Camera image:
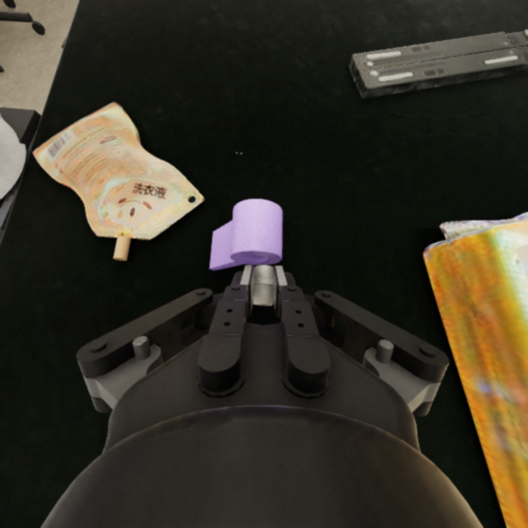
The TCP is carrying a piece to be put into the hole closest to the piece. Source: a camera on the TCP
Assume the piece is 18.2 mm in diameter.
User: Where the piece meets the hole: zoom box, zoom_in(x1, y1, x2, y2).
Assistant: zoom_in(230, 220, 330, 320)
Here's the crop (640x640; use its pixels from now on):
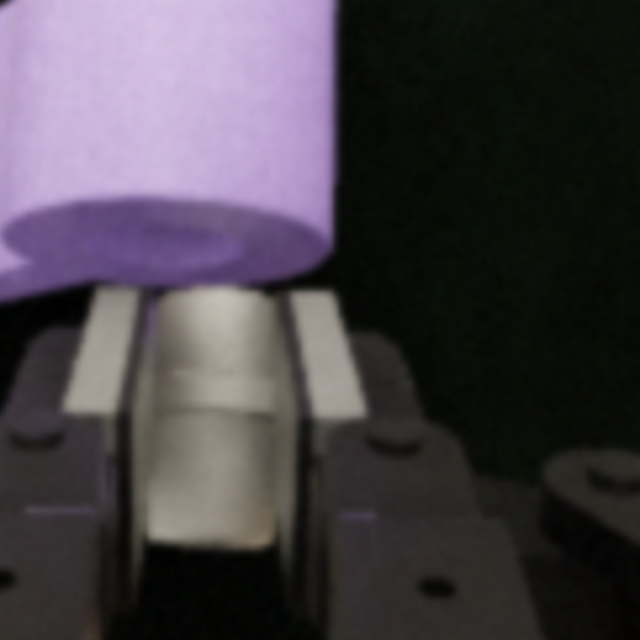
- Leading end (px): (217, 300)
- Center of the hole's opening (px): (165, 247)
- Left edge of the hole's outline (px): (85, 244)
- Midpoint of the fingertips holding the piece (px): (214, 388)
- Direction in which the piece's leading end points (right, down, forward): [0.03, -0.96, 0.26]
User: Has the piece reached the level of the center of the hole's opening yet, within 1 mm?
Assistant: No
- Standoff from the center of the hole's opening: 6.2 mm
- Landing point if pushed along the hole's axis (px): (219, 253)
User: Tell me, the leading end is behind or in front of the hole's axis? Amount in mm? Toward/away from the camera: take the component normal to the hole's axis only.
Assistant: Can't tell exactly from this view: somewhere between 4.0 mm in front and 7.0 mm behind. A closer look or another angle would help.
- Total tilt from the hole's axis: 0.8 degrees
